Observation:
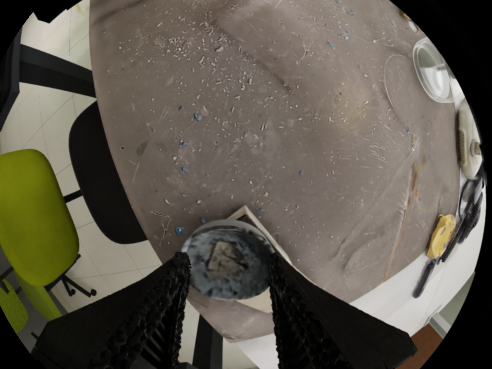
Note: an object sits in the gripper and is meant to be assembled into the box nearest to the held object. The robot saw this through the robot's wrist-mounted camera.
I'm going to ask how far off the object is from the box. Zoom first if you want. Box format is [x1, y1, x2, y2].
[80, 90, 330, 340]
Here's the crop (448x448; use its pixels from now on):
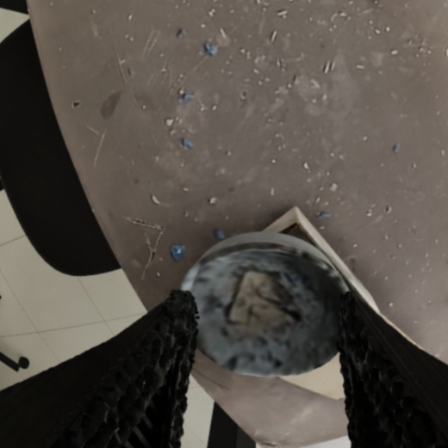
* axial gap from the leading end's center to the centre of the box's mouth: 11.2 mm
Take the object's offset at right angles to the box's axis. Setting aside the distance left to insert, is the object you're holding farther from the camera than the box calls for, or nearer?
Nearer
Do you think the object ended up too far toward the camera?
Yes
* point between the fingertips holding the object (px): (266, 309)
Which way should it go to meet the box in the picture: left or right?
Right
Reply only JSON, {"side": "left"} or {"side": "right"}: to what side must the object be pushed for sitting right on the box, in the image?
{"side": "right"}
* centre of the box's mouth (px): (287, 312)
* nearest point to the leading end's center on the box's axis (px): (289, 331)
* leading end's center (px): (265, 298)
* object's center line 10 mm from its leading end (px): (264, 315)
